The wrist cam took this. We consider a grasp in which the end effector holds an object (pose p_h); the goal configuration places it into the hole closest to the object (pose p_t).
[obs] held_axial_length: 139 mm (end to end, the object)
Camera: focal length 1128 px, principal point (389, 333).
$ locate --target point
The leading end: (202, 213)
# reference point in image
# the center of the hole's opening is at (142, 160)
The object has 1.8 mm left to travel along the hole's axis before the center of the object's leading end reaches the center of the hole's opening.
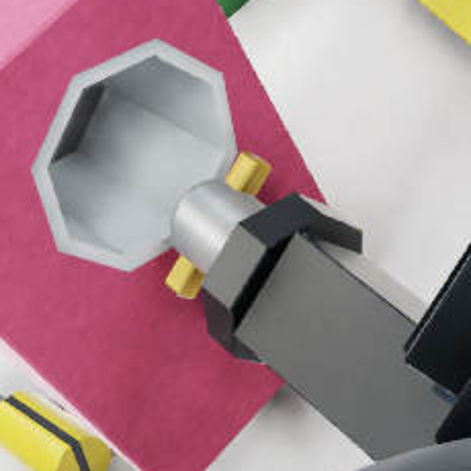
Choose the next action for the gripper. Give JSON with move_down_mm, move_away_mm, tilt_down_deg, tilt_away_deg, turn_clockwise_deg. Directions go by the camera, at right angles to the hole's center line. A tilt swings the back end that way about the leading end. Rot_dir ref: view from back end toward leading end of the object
{"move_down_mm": -2.7, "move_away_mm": -16.3, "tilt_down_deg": -7, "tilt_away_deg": -5, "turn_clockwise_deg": 0}
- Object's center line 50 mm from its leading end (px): (393, 370)
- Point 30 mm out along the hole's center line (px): (256, 226)
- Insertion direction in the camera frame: [-0.71, -0.42, 0.57]
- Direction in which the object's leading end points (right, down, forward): [-0.68, -0.54, 0.49]
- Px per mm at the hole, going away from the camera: 4.7
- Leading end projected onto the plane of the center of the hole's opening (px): (196, 209)
